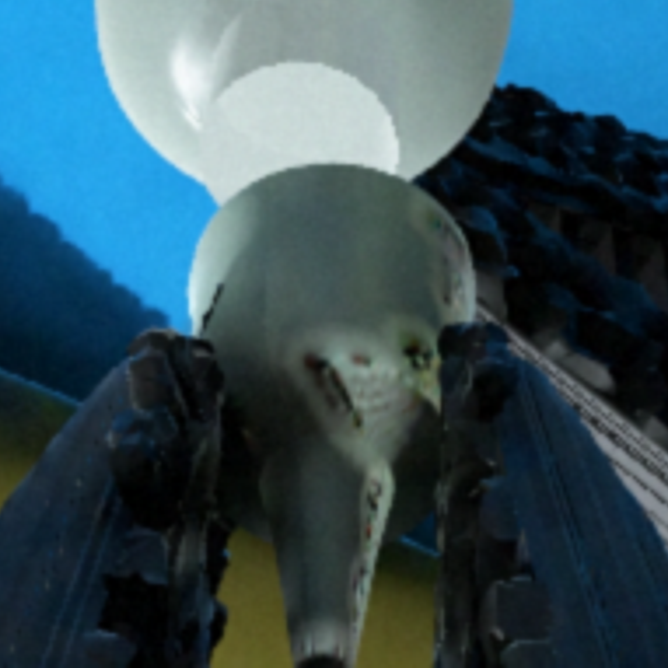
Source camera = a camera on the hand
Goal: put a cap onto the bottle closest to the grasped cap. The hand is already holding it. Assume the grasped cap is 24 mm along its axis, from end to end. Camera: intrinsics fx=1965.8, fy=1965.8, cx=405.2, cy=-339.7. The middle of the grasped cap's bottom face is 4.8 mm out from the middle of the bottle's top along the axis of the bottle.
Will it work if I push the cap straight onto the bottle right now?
No. Tilt the cap's back end 8° toward the viewer, pivoting on its leading end. Move the cap 2 mm to the left and 4 mm toward the viewer. Then slide it straight on.
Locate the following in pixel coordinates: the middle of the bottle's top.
(298, 153)
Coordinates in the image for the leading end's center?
(333, 278)
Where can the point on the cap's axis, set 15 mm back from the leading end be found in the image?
(325, 504)
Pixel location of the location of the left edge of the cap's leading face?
(189, 270)
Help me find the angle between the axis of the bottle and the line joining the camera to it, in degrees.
29
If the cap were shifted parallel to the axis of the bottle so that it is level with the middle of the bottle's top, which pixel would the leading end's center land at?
(336, 228)
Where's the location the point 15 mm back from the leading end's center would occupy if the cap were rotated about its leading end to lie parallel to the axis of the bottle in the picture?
(321, 467)
